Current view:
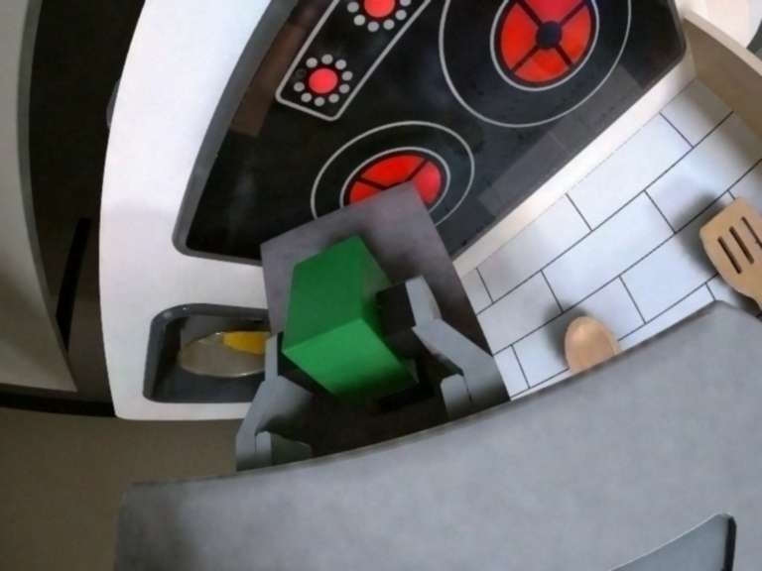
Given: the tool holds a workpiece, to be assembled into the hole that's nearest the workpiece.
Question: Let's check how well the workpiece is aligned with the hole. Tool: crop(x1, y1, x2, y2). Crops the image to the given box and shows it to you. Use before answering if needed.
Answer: crop(280, 260, 520, 500)
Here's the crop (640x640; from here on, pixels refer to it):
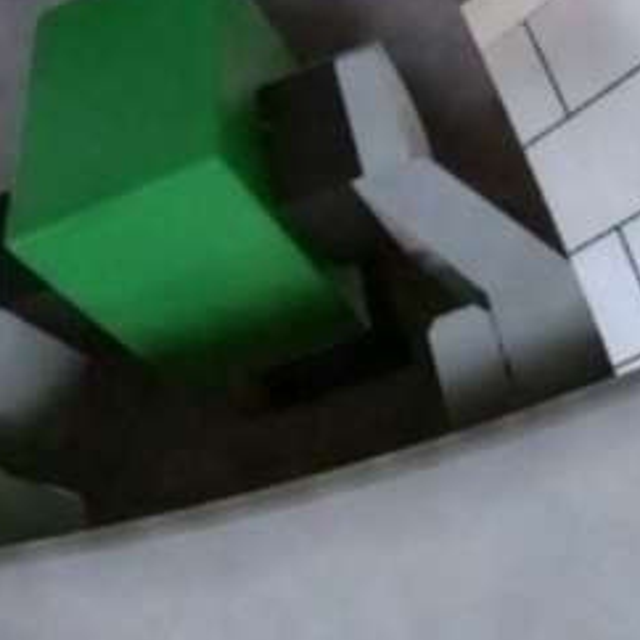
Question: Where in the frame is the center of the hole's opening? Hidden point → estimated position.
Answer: (289, 274)
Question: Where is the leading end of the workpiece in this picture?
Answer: (264, 247)
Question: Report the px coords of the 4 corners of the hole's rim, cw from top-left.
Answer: (178, 192), (333, 133), (413, 363), (242, 421)
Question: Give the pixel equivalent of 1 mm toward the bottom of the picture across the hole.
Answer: 6.4
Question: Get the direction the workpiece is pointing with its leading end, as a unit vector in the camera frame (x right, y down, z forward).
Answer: [0.46, 0.64, 0.62]
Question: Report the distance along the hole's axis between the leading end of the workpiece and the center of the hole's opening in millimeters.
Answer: 17.3 mm
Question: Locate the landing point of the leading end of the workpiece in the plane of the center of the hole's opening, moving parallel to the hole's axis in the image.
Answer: (294, 275)
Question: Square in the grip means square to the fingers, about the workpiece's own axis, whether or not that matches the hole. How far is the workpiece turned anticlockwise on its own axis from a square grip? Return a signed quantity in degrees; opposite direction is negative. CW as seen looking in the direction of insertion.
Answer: -0.9
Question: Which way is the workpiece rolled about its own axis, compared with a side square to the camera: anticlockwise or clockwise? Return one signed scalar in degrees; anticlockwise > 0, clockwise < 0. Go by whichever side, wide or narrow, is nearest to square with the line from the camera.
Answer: -28.3
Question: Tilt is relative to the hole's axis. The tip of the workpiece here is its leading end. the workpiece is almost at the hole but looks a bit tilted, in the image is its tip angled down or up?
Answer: its tip is angled down.
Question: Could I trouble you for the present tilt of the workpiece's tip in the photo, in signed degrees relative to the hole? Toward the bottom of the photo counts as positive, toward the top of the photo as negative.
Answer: +17.9°
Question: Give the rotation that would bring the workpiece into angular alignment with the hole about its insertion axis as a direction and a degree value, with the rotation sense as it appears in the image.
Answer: anticlockwise 4.0 deg
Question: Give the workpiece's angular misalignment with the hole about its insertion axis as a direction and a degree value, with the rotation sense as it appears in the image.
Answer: clockwise 4.0 deg
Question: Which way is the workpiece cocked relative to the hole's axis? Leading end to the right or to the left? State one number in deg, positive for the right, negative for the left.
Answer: 13.2
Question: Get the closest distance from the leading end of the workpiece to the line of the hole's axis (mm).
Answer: 0.7
